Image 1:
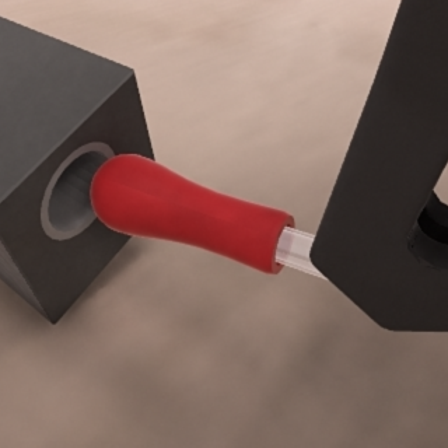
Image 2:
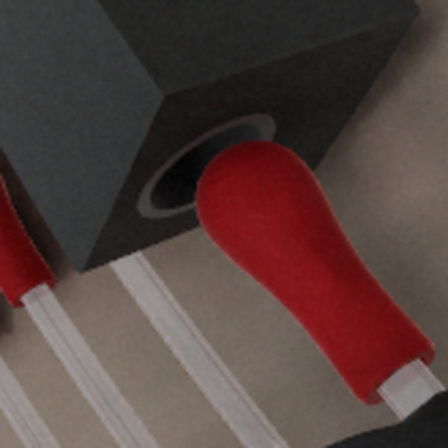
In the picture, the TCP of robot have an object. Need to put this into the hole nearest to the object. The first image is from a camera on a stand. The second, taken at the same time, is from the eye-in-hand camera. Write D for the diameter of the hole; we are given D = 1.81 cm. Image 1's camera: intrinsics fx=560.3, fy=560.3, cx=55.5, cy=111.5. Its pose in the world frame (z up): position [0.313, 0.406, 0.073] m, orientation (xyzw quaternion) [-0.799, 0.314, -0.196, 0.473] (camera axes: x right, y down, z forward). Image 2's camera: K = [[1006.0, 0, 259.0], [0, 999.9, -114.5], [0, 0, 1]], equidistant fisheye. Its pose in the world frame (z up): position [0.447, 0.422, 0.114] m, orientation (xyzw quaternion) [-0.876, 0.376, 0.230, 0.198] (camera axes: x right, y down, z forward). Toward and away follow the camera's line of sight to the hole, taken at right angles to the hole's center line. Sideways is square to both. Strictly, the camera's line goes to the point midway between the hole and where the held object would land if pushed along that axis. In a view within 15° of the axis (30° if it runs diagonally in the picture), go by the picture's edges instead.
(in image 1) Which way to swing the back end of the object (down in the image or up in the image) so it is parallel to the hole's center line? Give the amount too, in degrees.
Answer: 10.2 deg down
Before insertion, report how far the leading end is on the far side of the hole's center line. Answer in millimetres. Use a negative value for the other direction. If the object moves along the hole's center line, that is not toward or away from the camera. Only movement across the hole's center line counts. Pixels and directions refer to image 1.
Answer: 1.7
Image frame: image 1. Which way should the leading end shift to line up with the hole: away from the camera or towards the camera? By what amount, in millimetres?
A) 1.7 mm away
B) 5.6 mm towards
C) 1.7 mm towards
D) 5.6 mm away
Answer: C
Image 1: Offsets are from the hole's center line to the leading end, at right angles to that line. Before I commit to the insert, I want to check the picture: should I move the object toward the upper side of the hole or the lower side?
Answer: Move it toward the lower side in the picture.
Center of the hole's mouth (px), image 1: (80, 191)
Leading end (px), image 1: (98, 183)
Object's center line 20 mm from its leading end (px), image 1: (186, 212)
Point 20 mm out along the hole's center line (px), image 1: (159, 240)
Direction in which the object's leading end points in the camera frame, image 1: [-0.76, -0.19, 0.63]
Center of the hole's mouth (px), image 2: (208, 168)
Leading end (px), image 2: (224, 159)
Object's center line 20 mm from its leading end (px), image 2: (312, 270)
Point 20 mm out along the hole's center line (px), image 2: (295, 285)
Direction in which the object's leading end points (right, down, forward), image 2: [-0.54, -0.52, 0.66]
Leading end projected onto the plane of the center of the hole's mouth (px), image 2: (218, 151)
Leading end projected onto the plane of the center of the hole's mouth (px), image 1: (93, 180)
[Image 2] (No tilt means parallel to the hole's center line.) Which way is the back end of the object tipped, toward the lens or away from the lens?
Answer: Toward the lens
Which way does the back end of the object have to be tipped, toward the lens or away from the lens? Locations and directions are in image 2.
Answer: Away from the lens
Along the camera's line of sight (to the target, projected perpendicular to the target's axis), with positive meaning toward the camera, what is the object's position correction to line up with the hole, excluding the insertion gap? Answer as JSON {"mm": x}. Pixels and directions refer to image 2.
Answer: {"mm": -2.8}
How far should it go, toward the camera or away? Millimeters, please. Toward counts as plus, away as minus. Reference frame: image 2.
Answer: -2.8 mm
